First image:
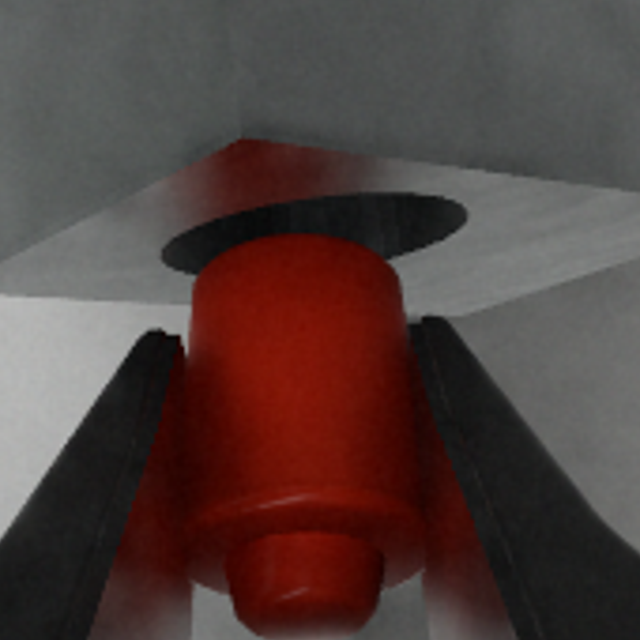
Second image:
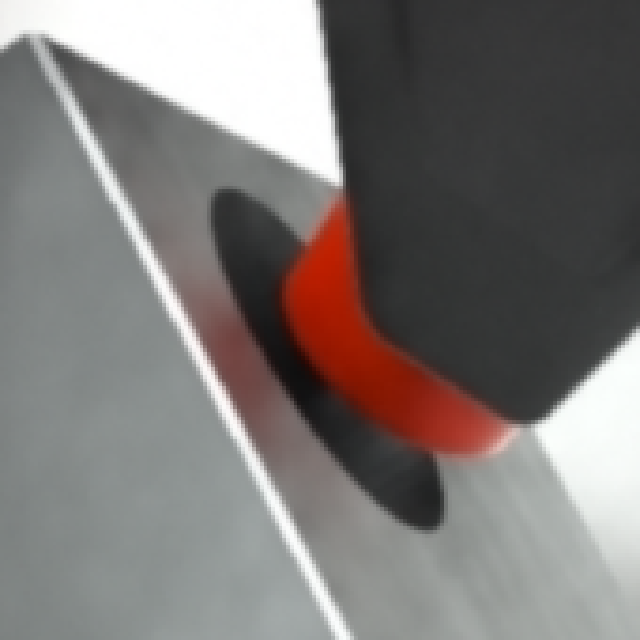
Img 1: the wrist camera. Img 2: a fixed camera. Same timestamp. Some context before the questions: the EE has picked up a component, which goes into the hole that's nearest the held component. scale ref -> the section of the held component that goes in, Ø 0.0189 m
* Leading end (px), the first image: [296, 292]
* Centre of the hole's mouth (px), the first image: [315, 239]
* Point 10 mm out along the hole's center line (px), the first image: [331, 361]
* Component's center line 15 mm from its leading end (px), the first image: [301, 458]
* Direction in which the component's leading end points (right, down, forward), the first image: [-0.02, -0.77, 0.64]
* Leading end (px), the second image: [396, 361]
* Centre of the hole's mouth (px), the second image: [330, 358]
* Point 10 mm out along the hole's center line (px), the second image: [462, 273]
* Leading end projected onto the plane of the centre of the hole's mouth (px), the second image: [347, 393]
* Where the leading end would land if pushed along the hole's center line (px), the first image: [291, 247]
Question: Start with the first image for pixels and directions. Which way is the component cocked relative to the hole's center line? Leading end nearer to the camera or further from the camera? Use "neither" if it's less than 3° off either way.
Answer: Further
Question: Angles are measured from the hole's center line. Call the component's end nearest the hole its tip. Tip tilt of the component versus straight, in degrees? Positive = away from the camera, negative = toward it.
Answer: +22°
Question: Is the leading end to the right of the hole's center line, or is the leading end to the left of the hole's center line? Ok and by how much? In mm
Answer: 2.0 mm left
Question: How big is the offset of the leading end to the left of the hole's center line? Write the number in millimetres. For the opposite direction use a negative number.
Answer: 2.0
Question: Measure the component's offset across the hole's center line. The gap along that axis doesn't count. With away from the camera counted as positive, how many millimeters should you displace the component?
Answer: -1.7 mm
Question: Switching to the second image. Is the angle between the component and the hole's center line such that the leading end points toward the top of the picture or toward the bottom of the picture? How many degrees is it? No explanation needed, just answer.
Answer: 18° down
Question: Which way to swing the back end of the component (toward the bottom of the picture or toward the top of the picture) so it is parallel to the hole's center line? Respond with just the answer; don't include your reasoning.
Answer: Down
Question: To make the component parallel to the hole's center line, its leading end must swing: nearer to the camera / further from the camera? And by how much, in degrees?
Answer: 14° nearer
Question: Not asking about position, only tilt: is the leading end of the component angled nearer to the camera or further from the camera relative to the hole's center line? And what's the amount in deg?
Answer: 14° further
